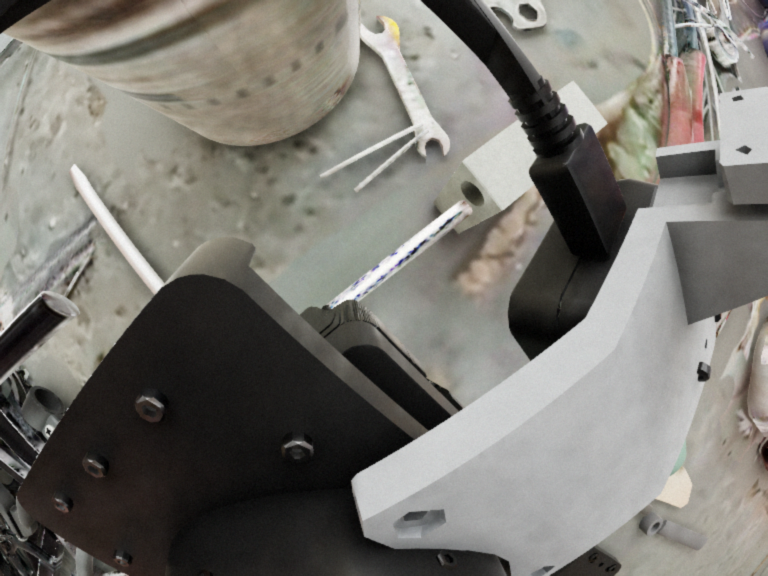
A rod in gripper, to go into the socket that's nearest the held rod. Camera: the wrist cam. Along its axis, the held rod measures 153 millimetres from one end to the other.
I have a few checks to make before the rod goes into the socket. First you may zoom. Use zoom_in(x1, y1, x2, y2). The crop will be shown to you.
zoom_in(350, 160, 520, 330)
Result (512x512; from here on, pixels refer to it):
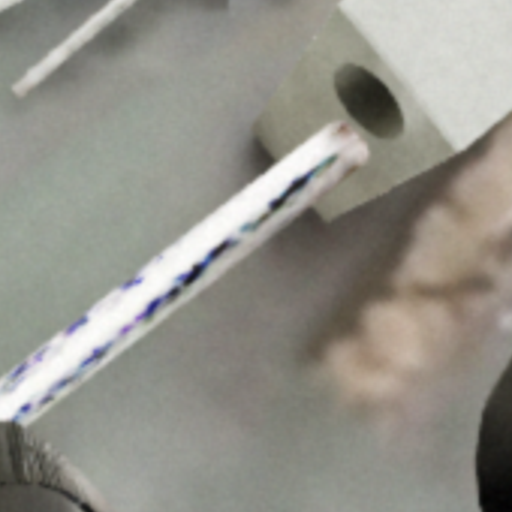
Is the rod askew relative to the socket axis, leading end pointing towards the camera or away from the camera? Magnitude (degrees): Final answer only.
towards, 6 degrees
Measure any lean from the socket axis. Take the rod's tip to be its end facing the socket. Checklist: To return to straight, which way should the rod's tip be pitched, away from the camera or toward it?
The tip should be pitched 6° away from the camera.
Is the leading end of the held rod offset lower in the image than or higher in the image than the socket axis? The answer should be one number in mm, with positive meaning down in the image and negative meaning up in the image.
2.4
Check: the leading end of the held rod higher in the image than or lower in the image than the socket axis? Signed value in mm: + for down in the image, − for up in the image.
2.4
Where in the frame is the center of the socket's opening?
(367, 102)
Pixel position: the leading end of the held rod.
(352, 139)
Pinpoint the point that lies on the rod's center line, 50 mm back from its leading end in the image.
(25, 392)
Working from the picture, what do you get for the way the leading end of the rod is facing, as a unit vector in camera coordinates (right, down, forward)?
[0.79, -0.61, -0.12]
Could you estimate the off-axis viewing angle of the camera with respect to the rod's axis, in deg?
79 degrees
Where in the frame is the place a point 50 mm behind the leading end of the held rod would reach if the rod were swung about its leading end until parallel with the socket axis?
(25, 401)
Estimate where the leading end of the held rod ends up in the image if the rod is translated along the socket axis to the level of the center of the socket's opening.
(380, 117)
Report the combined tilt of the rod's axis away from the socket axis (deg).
6 degrees
